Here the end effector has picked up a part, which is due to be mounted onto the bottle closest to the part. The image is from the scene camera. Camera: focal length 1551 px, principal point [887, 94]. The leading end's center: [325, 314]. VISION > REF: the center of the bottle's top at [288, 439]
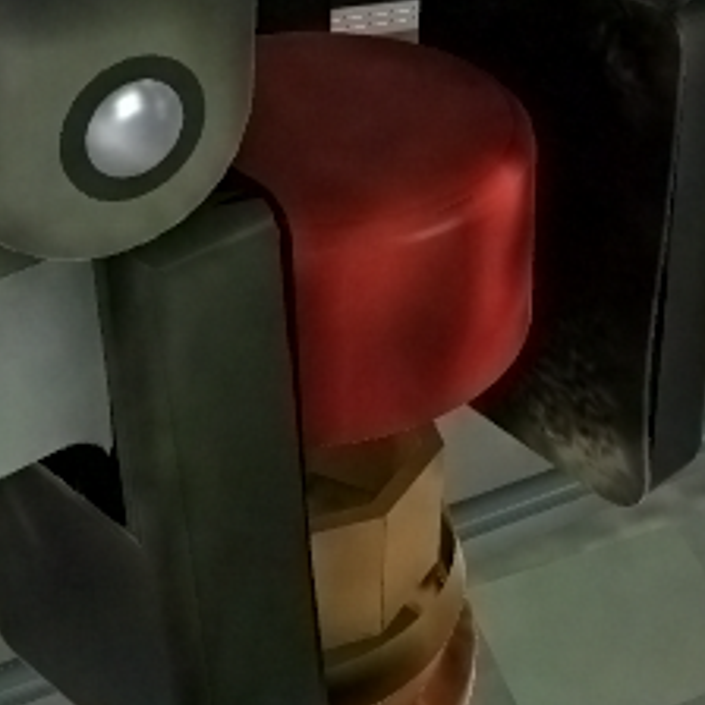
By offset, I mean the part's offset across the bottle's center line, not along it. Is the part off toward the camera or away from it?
toward
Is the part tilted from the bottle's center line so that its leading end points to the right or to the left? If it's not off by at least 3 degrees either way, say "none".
none
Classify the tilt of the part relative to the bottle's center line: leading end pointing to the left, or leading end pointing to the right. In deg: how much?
Right, 2.2 degrees
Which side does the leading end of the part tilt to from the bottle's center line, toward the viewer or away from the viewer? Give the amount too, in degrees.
Away, 0.7 degrees
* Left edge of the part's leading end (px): [100, 330]
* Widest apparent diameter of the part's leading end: 429 px
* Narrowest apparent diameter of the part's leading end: 241 px
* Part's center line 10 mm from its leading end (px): [319, 175]
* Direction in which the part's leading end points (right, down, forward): [-0.14, 0.87, 0.47]
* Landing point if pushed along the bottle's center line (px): [323, 469]
